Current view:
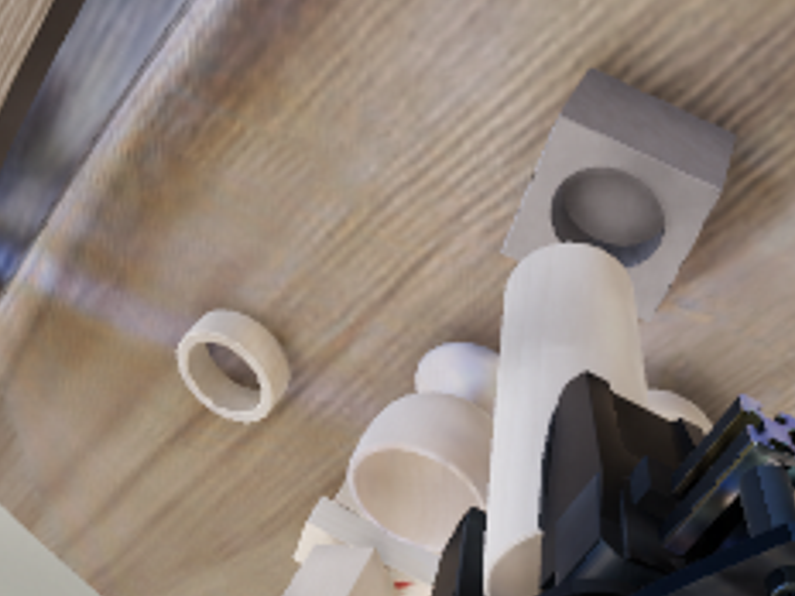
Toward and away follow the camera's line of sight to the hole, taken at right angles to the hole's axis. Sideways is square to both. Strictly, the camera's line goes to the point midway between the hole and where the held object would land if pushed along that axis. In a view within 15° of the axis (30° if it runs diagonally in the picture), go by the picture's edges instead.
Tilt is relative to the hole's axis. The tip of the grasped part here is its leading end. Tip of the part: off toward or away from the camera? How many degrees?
Away, 9°
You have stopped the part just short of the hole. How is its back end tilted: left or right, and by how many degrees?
Right, 13°
